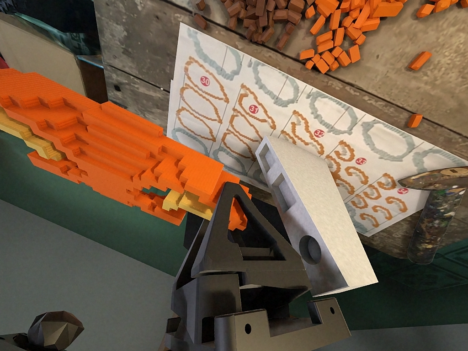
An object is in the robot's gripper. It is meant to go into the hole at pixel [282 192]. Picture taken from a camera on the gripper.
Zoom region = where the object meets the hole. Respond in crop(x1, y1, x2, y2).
crop(20, 71, 300, 351)
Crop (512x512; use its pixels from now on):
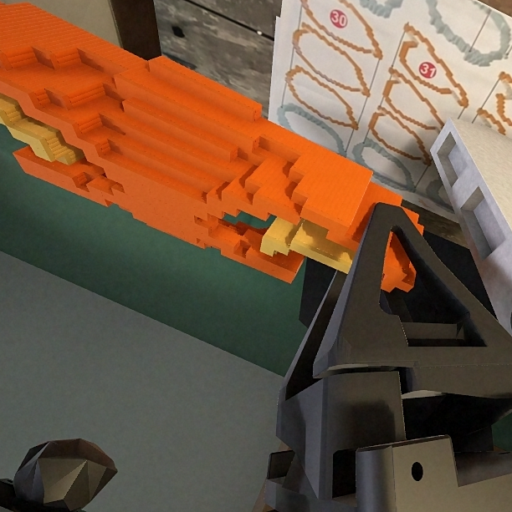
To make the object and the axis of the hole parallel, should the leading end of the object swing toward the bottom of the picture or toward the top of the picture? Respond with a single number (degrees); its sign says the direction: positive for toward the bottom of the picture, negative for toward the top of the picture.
-18
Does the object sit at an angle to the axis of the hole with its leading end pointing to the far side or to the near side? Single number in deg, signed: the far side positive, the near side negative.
-12
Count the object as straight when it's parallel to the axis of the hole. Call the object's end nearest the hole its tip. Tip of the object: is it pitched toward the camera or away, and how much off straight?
Toward, 12°
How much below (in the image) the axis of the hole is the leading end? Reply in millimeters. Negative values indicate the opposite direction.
24
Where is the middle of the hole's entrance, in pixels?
(480, 222)
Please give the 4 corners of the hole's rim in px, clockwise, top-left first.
(478, 185), (506, 239), (482, 261), (460, 208)
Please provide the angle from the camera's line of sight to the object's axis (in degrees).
73°
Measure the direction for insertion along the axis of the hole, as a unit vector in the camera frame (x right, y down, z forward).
[0.92, 0.16, 0.37]
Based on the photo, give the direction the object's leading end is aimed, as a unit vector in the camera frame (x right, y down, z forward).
[0.89, 0.43, 0.12]
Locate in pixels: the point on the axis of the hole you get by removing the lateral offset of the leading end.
(421, 213)
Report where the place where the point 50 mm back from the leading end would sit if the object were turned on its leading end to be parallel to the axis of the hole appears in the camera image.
(324, 249)
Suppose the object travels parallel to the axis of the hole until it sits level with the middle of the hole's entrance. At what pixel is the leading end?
(477, 262)
